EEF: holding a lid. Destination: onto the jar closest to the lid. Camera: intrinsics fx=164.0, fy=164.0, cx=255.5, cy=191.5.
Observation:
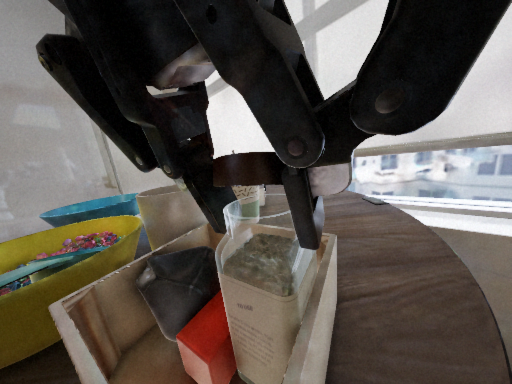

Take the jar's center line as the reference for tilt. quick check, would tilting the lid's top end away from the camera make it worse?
yes
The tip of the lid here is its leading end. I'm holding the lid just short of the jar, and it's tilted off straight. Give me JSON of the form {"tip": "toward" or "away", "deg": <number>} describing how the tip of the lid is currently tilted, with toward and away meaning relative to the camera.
{"tip": "toward", "deg": 11}
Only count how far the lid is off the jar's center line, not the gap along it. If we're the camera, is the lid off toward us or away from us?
away from us
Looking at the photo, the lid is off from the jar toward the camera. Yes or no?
No
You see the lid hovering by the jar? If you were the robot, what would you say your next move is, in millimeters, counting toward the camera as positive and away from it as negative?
+3.1 mm
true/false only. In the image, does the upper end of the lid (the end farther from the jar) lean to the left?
false
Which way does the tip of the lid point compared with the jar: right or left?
Left
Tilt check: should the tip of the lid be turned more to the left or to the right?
right
